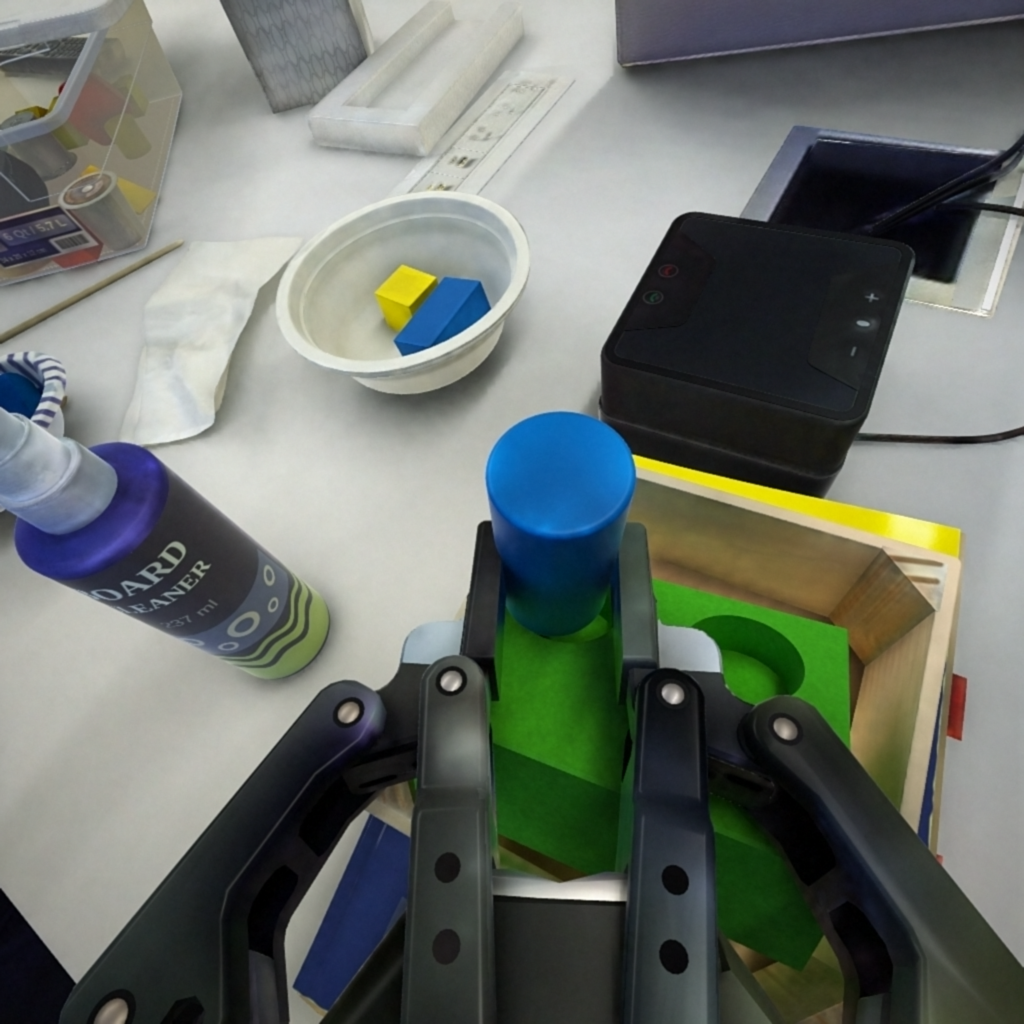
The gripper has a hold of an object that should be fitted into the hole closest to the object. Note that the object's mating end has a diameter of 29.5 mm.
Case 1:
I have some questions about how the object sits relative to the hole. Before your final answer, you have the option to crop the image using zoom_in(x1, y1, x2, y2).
zoom_in(300, 240, 760, 700)
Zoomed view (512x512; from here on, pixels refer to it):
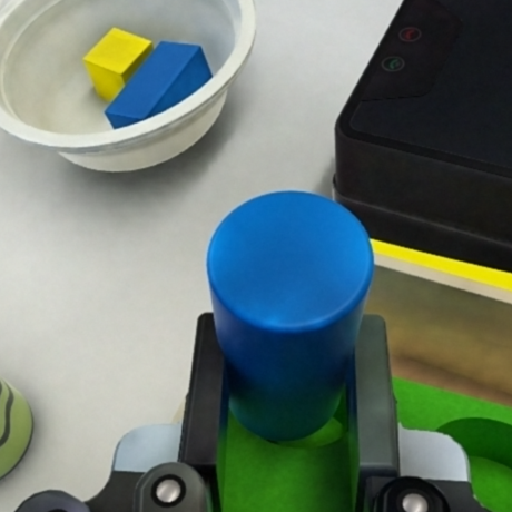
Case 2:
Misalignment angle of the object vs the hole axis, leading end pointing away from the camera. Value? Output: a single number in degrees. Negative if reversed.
28
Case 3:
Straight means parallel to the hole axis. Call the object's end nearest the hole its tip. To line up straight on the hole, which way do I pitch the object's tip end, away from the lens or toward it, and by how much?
Toward the lens, 28°
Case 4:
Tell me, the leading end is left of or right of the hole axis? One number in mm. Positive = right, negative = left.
-4.1
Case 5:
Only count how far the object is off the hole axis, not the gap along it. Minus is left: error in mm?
-4.1 mm
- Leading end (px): (283, 385)
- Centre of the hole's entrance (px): (298, 405)
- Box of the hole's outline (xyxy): [240, 369, 356, 448]
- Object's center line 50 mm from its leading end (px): (287, 281)
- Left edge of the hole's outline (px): (239, 402)
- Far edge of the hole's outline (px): (299, 368)
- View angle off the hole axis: 48°
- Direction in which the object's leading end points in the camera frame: [0.05, 0.49, 0.87]
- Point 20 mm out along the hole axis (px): (301, 342)
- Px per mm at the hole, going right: 3.9
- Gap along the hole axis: 6.8 mm
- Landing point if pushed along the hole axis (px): (282, 406)
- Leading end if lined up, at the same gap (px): (299, 385)
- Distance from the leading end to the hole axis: 4.1 mm
